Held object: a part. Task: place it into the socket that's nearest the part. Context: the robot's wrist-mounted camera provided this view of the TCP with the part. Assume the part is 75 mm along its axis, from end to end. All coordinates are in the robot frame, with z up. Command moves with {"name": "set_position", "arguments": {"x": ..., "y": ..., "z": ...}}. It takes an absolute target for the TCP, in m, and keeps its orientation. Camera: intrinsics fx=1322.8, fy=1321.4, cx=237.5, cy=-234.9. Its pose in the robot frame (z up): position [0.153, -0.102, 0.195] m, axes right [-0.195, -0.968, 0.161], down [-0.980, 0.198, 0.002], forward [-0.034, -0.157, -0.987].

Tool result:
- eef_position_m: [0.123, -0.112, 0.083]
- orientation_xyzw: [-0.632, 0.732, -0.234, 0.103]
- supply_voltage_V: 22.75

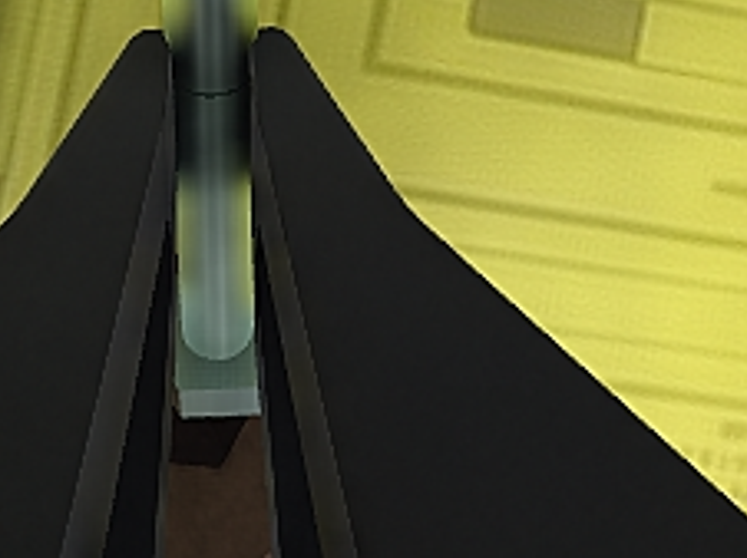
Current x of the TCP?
0.123

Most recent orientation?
[-0.632, 0.732, -0.234, 0.103]

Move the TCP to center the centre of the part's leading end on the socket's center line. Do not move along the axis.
{"name": "set_position", "arguments": {"x": 0.125, "y": -0.111, "z": 0.081}}
